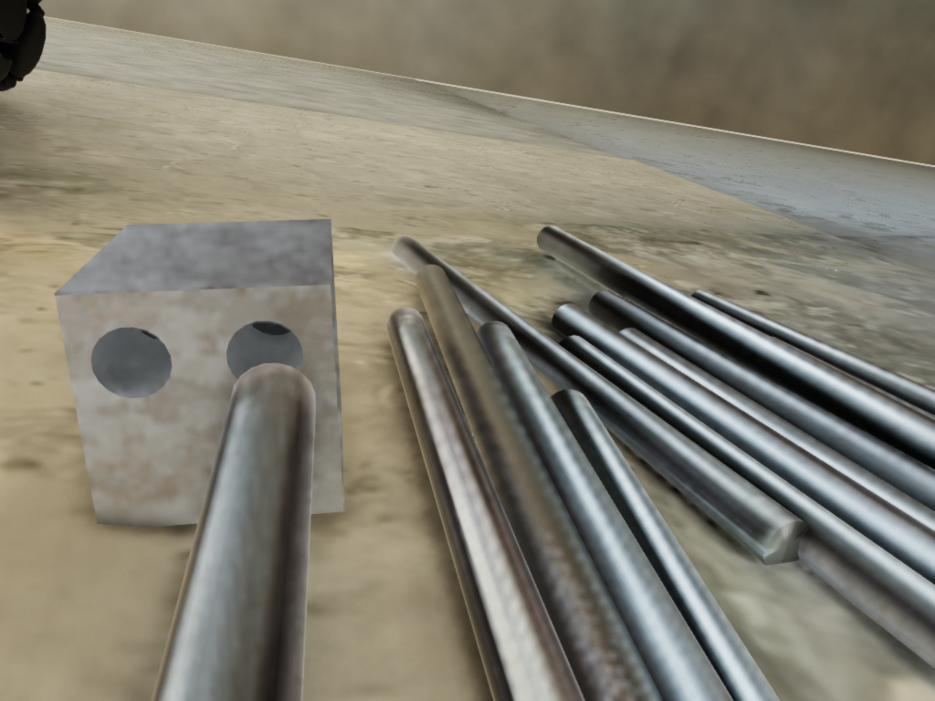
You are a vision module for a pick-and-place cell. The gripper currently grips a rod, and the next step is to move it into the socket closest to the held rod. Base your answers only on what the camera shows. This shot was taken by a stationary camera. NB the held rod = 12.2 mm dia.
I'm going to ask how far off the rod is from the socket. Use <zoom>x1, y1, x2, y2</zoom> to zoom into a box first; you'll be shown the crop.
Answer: <zoom>90, 170, 460, 540</zoom>
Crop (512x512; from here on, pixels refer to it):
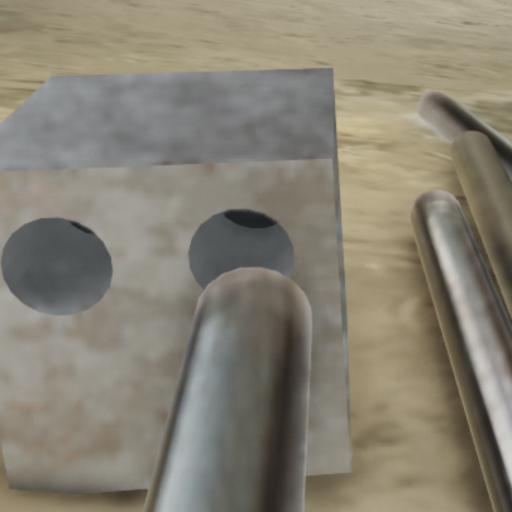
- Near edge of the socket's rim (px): (250, 209)
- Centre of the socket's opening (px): (241, 257)
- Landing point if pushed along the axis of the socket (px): (265, 241)
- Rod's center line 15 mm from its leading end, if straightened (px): (245, 378)
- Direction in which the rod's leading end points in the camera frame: [-0.15, -0.39, 0.91]
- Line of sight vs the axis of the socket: 22 degrees
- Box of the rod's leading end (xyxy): [195, 263, 312, 365]
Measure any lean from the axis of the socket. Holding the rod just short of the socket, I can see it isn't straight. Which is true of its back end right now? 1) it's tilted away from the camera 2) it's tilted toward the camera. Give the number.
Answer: 1
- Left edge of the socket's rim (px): (188, 249)
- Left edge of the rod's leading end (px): (196, 306)
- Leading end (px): (254, 315)
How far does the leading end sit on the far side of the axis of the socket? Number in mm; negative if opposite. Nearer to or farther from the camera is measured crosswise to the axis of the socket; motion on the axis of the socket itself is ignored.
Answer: -2.7
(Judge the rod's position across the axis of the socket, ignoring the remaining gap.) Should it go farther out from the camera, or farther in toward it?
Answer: Farther out from the camera, 2.7 mm.
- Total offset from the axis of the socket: 3.8 mm
